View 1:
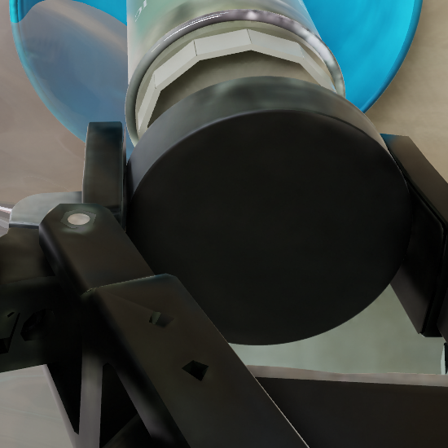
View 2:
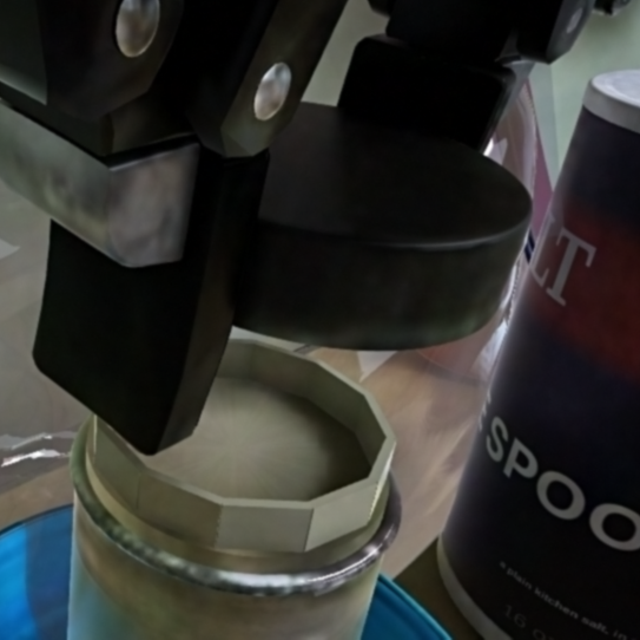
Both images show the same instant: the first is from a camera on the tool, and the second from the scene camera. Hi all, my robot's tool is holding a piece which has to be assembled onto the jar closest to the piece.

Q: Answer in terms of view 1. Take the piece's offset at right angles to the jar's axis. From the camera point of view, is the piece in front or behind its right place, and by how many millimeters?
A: In front, 3.9 mm

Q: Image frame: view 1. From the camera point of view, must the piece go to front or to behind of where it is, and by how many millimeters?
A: To behind, 3.9 mm

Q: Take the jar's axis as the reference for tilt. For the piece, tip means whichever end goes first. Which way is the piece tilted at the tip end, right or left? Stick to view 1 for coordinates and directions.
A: Left

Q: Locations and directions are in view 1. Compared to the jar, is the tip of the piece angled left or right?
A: Left.

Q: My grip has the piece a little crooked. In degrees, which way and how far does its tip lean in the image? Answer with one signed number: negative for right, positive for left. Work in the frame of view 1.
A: 2°

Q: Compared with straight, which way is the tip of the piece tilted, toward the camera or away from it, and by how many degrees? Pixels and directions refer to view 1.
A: Away from the camera, 4°
